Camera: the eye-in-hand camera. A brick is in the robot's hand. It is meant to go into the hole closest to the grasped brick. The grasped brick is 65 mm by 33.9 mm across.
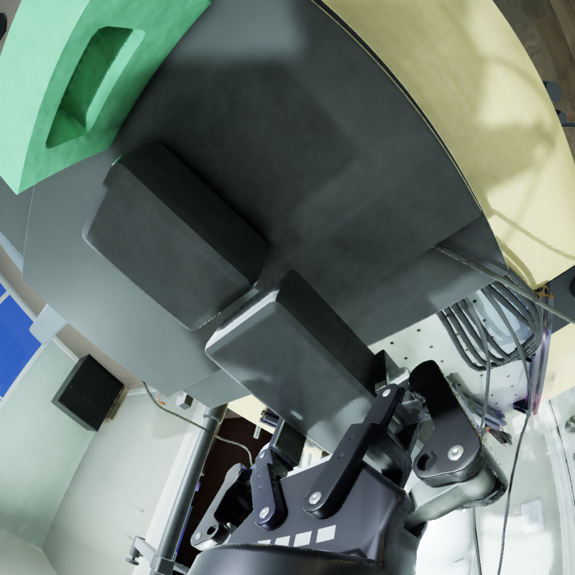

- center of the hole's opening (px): (90, 88)
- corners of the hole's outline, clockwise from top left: (97, 25), (149, 31), (89, 133), (43, 151)
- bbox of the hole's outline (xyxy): [43, 25, 149, 151]
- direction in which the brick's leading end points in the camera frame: [-0.68, -0.70, -0.20]
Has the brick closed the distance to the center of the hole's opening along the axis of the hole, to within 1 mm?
no
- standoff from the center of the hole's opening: 132.1 mm
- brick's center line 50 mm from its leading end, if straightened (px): (305, 360)
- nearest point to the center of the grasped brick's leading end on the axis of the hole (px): (290, 276)
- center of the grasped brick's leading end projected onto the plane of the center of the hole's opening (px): (65, 145)
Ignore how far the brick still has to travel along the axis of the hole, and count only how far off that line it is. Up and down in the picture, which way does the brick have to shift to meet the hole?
Up
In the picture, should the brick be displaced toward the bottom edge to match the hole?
No
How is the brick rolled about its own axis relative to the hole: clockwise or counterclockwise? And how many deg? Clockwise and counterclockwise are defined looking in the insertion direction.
clockwise, 1°
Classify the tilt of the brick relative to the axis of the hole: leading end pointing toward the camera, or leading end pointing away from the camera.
away
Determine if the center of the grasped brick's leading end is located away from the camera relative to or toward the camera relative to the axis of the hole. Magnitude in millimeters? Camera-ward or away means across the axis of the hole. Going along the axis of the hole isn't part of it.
away, 21.6 mm
